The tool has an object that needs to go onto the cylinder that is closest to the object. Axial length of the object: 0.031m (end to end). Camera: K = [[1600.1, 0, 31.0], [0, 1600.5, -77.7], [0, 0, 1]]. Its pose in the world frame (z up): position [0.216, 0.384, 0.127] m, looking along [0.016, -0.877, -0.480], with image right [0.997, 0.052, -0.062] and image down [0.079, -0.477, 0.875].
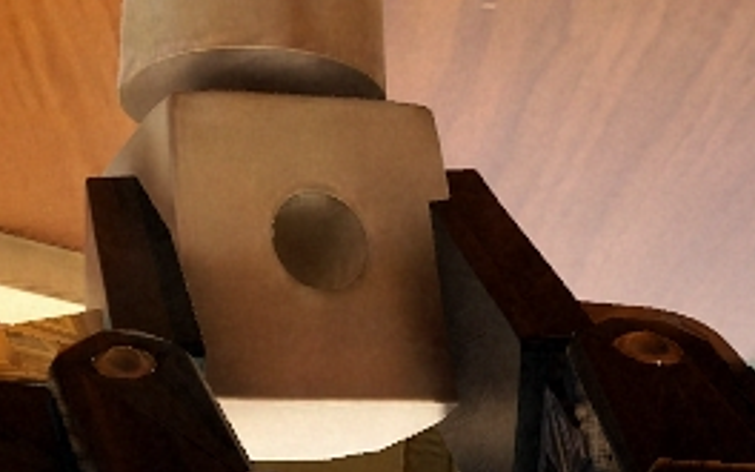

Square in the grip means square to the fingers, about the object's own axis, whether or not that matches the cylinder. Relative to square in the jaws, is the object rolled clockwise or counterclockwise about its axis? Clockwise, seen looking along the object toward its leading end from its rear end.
Clockwise
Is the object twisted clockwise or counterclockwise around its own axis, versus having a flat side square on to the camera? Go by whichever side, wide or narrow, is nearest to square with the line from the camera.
Clockwise
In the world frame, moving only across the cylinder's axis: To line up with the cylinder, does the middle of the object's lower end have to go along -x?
Yes
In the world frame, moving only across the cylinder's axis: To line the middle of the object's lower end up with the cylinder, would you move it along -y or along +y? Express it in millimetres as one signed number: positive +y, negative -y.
+3
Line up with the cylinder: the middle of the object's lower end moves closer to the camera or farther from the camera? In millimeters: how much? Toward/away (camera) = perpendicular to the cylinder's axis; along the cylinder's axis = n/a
3 mm closer
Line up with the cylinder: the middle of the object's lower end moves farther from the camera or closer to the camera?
Closer
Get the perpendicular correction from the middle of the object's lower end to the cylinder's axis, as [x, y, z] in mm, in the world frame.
[-0.8, 2.9, 0.0]
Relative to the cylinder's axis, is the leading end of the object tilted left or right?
Left
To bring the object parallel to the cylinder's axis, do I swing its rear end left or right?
Left
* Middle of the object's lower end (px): (253, 144)
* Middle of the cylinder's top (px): (250, 104)
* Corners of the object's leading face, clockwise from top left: (164, 84), (436, 101), (327, 194), (89, 182)
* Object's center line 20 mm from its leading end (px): (272, 329)
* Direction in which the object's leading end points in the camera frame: [-0.03, -0.88, 0.48]
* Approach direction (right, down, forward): [0.06, -0.88, 0.48]
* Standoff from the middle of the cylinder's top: 3 mm
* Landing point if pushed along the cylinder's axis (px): (253, 114)
